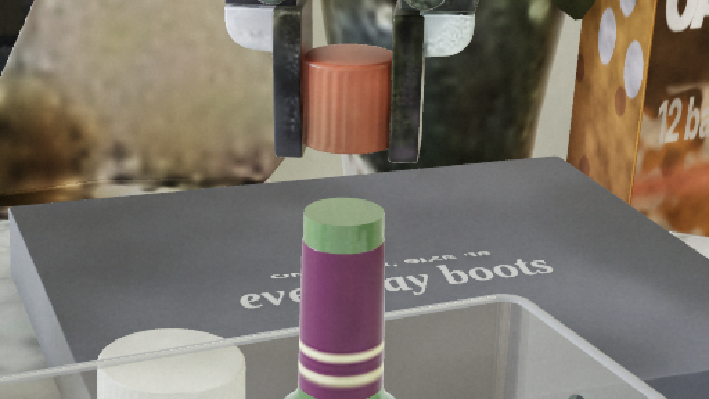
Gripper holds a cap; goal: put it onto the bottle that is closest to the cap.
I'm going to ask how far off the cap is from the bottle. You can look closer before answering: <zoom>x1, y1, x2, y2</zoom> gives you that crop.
<zoom>120, 0, 450, 330</zoom>
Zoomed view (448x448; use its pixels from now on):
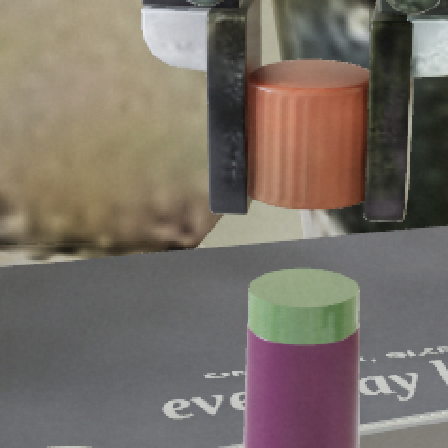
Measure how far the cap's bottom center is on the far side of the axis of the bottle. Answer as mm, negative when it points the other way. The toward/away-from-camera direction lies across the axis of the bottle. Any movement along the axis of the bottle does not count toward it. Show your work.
Bottom at (310, 190), bottle at (304, 287)
Gap along the axis ≈ 20.4 mm
Pushed straight on, it lands at (308, 294)
Its miss has a component of 7.8 px closer to the camera
Scale that way ≈ 1.88 px/mm
Offset = 7.8 / 1.88 = 4.1 mm
Final answer: -4.1
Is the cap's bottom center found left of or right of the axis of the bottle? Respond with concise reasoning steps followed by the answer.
Bottom at (310, 190), bottle at (304, 287)
Gap along the axis ≈ 20.4 mm
Pushed straight on, it lands at (308, 294)
Its miss has a component of 4.3 px right
Scale that way ≈ 5.36 px/mm
Offset = 4.3 / 5.36 = 0.8 mm
Final answer: Right
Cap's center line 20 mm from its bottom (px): (312, 83)
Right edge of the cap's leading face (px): (376, 191)
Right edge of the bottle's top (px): (359, 288)
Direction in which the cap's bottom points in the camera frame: [-0.02, 0.94, 0.34]
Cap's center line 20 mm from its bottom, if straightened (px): (312, 84)
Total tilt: 0°
